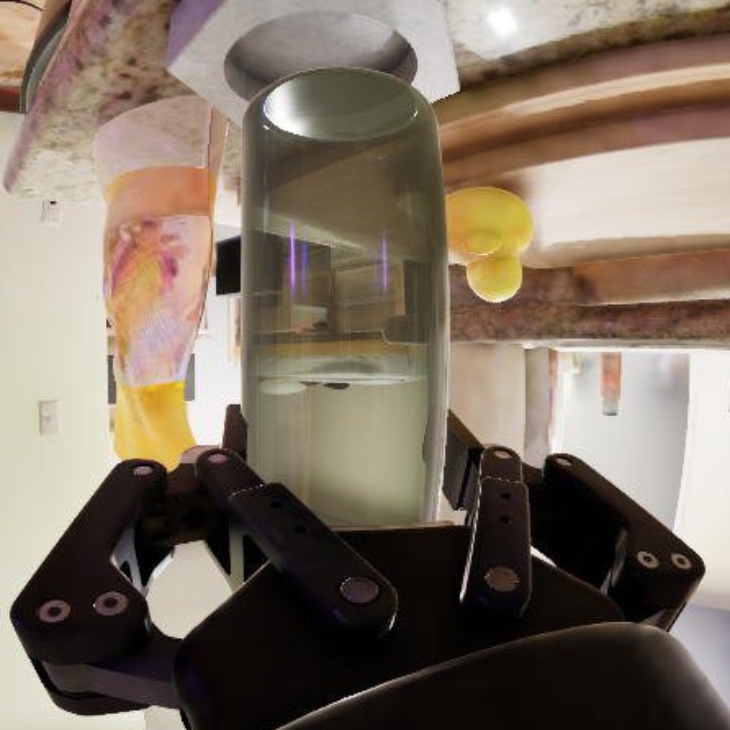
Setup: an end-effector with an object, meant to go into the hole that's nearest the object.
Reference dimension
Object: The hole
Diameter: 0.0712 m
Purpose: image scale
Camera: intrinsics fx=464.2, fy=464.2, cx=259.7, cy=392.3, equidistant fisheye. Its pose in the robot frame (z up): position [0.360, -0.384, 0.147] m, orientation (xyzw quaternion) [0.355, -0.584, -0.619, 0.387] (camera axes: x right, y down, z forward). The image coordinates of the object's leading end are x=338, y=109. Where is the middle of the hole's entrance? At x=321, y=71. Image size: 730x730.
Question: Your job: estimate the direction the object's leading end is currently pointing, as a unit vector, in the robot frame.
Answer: [0.02, -0.03, -1.00]

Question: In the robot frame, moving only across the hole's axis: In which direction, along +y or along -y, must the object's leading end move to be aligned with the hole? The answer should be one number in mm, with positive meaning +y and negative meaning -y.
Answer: +4.7

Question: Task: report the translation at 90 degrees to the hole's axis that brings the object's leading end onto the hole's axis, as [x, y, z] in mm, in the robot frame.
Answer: [2.8, 4.7, 0.0]

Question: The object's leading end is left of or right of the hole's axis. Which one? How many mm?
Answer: 5.3 mm right

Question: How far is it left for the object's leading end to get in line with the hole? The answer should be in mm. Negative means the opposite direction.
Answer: +5.3

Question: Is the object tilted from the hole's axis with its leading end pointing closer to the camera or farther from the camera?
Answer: Closer

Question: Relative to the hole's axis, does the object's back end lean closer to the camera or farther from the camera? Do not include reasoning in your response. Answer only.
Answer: Farther
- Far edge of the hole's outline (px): x=325, y=116
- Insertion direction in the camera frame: [-0.01, -1.00, -0.07]
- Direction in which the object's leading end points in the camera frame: [0.00, -1.00, -0.10]
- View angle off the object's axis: 61°
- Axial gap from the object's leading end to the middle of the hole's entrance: 16.9 mm
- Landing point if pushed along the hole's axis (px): x=335, y=73
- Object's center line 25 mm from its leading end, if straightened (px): x=343, y=170
